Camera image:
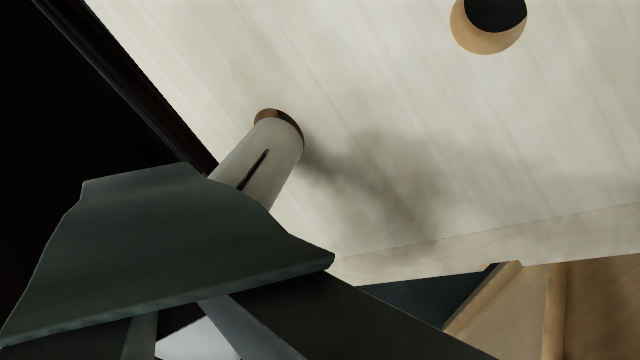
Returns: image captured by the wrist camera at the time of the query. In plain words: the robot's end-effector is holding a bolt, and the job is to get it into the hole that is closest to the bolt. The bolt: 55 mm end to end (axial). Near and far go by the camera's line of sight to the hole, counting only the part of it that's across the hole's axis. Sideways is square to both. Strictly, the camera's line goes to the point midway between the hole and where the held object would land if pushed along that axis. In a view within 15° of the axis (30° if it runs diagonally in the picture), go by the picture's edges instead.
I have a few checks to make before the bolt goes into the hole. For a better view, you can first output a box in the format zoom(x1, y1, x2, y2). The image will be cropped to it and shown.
zoom(190, 70, 340, 220)
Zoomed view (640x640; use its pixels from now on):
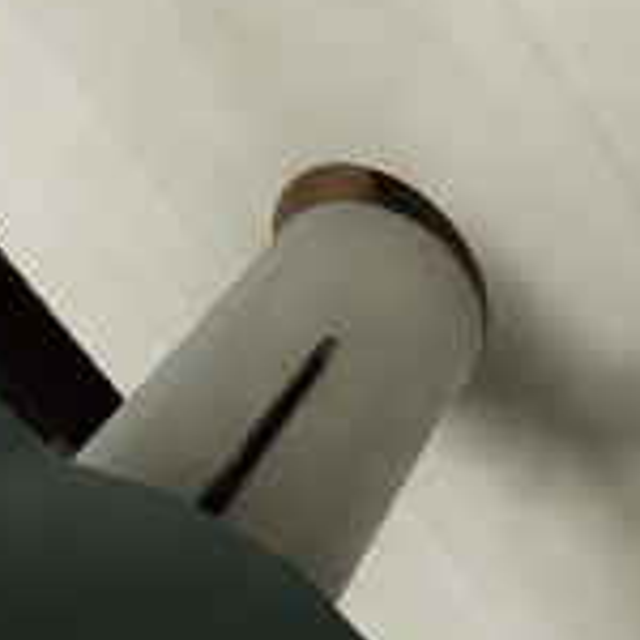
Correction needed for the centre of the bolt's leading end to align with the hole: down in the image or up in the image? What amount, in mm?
Up, 1 mm
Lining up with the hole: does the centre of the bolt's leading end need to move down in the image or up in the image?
Up
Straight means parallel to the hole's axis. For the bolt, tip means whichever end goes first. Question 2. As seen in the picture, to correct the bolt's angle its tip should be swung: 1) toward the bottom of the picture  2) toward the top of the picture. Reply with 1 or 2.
1
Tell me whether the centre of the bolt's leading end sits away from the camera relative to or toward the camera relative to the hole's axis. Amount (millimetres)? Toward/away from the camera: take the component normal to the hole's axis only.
Toward, 1 mm
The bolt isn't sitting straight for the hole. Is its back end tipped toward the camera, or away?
Toward
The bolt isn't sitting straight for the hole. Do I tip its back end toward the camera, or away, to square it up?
Away
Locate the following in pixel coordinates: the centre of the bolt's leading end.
(376, 300)
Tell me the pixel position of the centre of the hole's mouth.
(377, 277)
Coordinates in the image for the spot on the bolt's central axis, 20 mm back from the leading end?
(230, 501)
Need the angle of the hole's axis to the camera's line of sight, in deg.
47°
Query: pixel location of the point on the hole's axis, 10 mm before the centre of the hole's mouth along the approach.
(290, 362)
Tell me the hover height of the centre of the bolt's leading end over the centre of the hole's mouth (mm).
2 mm
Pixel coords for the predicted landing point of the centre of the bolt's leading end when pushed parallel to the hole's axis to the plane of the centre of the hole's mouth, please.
(395, 281)
